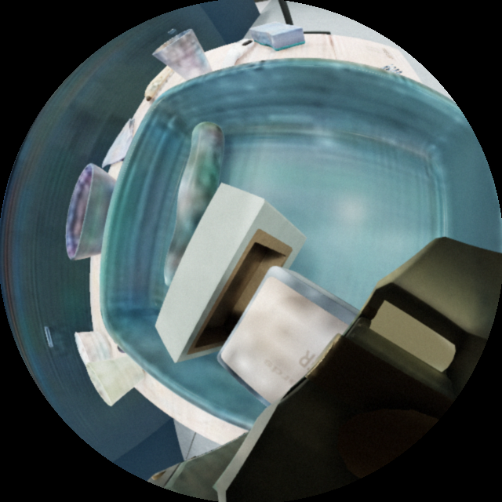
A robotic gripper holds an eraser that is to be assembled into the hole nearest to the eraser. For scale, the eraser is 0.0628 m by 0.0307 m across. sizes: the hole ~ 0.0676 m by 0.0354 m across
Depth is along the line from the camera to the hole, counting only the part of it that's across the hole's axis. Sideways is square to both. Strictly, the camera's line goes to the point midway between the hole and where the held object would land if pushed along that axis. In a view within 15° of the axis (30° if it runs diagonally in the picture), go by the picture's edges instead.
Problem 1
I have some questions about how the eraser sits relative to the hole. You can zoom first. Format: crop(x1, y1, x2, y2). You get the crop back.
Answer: crop(150, 210, 360, 420)
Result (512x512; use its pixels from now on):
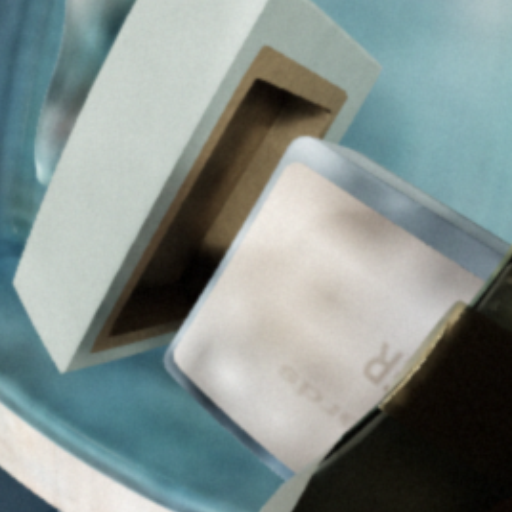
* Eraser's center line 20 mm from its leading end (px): (323, 308)
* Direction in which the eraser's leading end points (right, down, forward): [-0.71, -0.44, 0.55]
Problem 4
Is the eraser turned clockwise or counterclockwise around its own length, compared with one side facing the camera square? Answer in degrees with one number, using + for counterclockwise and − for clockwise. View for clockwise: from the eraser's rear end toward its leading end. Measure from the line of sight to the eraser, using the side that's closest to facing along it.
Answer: +24
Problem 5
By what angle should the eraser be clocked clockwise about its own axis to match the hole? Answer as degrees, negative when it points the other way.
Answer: -1
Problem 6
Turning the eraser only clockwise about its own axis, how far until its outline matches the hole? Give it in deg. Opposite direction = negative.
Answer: -1
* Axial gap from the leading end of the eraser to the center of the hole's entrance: 7.8 mm
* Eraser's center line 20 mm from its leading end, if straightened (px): (319, 312)
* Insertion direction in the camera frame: [-0.67, -0.48, 0.57]
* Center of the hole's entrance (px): (222, 227)
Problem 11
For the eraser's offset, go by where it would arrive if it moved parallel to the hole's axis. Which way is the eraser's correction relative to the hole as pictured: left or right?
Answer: Left
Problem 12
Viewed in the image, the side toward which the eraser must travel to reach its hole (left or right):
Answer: Left
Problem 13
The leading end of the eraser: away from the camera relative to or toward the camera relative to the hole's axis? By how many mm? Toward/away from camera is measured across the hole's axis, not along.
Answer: 6.9 mm away
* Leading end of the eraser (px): (255, 255)
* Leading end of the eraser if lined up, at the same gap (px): (245, 249)
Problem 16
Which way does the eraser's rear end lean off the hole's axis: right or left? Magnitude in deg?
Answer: 4° right
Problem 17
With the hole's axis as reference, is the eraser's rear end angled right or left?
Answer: Right
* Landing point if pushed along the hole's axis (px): (233, 234)
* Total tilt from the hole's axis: 4°
